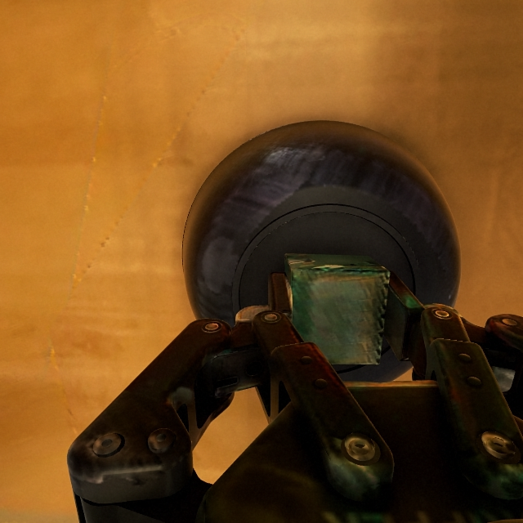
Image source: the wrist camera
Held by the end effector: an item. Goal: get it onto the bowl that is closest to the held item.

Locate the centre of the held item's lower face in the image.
(323, 296)
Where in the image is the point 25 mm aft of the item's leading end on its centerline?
(334, 317)
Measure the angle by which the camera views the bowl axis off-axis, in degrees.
22°
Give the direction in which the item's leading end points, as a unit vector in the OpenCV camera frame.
[-0.02, -0.26, 0.97]
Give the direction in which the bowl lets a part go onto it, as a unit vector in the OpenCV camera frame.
[0.06, -0.28, 0.96]
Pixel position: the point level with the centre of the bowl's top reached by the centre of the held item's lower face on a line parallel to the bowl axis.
(322, 288)
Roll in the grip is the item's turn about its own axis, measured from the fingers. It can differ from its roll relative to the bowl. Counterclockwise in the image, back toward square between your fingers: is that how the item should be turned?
Yes
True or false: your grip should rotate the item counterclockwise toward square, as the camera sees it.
True
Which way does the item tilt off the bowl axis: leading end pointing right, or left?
Left
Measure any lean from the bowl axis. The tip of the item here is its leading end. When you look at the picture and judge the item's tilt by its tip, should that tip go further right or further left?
The tip should go further right.
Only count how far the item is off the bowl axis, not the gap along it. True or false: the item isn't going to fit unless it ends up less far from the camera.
False
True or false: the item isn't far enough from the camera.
True
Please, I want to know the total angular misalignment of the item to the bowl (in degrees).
5°
